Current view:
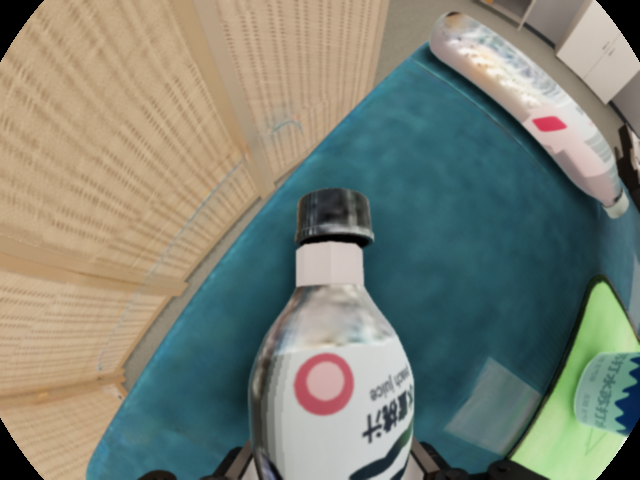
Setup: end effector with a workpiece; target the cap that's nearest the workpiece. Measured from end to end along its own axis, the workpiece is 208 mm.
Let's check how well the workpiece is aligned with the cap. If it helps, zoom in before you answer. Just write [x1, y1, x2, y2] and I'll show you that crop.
[220, 210, 490, 480]
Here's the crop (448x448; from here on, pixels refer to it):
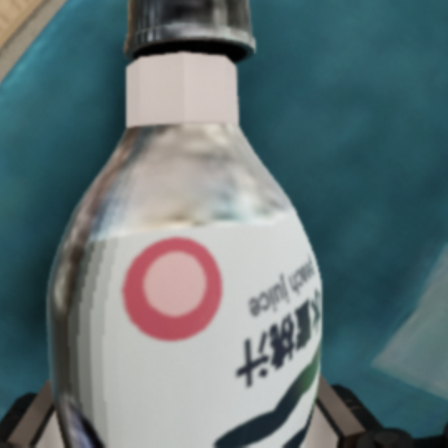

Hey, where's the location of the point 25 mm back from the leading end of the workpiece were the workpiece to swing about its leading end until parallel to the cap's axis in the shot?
(183, 165)

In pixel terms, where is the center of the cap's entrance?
(189, 56)

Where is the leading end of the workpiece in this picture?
(181, 66)

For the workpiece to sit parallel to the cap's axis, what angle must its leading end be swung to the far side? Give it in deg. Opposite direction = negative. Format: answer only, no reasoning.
0

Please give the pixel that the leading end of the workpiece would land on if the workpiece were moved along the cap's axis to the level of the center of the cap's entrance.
(181, 57)

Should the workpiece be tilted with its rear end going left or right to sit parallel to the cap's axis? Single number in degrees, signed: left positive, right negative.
0

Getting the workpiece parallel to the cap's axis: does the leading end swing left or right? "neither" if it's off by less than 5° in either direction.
neither

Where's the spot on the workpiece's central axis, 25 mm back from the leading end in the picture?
(183, 165)

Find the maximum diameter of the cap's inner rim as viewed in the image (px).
115

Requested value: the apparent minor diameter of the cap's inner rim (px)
29

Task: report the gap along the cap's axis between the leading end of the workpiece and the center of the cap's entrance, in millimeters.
2.5
